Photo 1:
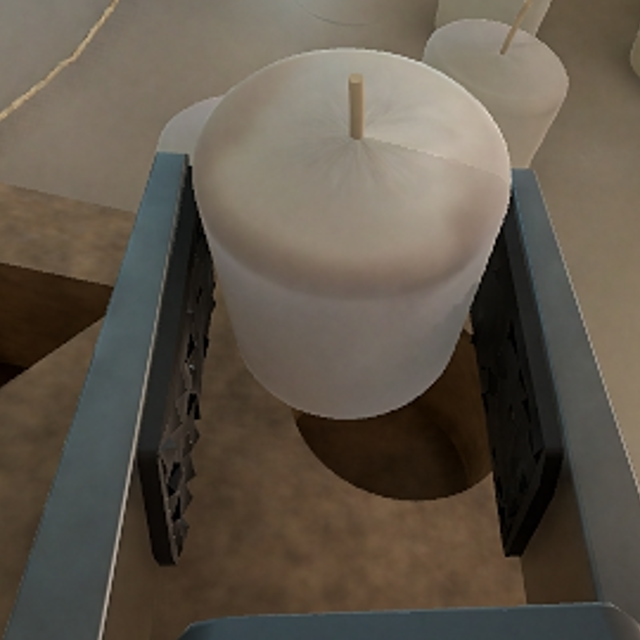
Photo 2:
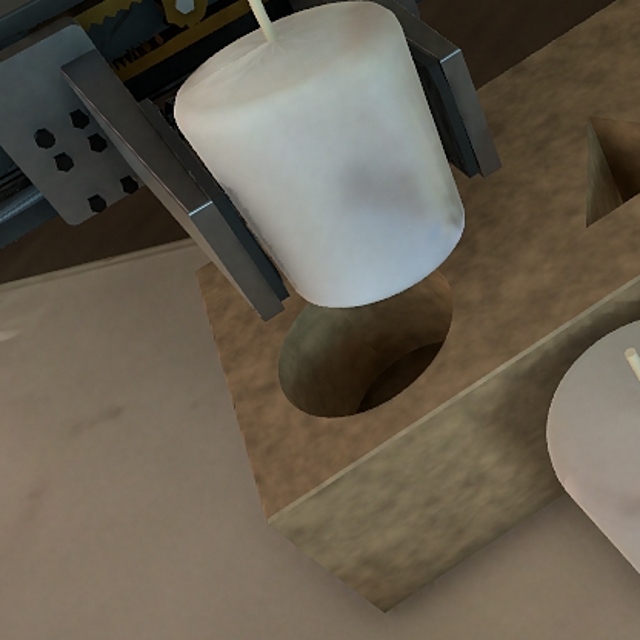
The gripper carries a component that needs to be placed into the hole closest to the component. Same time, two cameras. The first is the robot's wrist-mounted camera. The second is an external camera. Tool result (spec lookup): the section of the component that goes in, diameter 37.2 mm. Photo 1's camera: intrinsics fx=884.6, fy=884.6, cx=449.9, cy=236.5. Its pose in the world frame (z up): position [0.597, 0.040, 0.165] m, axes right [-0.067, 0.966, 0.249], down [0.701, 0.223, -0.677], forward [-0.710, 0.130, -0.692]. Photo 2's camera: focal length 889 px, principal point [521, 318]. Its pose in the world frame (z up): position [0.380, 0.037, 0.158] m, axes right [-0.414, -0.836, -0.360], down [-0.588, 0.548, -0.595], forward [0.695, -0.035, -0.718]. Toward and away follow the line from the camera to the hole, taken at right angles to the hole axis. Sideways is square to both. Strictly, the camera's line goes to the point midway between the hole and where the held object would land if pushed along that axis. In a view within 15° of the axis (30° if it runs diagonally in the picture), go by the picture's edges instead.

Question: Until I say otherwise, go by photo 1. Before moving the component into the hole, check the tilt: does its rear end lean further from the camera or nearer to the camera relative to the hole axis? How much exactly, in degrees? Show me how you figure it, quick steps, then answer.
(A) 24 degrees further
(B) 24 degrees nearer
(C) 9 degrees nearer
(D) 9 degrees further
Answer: Bottom at [348, 322]
50 mm back along its center line: [359, 82]
If it were straight, that would be at [422, 56]
The difference has a component of 39.1 px nearer to the camera
At about 5.21 px/mm, that's 39.1 / 5.21 = 7.5 mm
Its rear end leans asin(7.5 / 50) = 9° that way, so its bottom points further from the camera
=> C
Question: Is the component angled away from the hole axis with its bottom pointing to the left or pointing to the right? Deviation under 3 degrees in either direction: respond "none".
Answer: Right
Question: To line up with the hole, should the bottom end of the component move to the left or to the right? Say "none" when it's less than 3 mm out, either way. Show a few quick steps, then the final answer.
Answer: Bottom at [348, 322], hole at [404, 394]
Gap along the axis ≈ 14.8 mm
Pushed straight in, it lands at [332, 377]
Its miss has a component of 73.7 px to the left
Scale that way ≈ 6.04 px/mm
Offset = 73.7 / 6.04 = 12.2 mm
=> Right
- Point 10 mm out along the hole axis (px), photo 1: [418, 359]
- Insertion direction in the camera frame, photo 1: [-0.25, 0.68, 0.69]
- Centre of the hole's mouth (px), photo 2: [363, 333]
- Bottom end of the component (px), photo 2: [381, 250]
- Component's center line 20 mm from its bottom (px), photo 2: [334, 158]
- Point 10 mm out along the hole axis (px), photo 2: [337, 301]
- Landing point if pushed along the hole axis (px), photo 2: [417, 300]
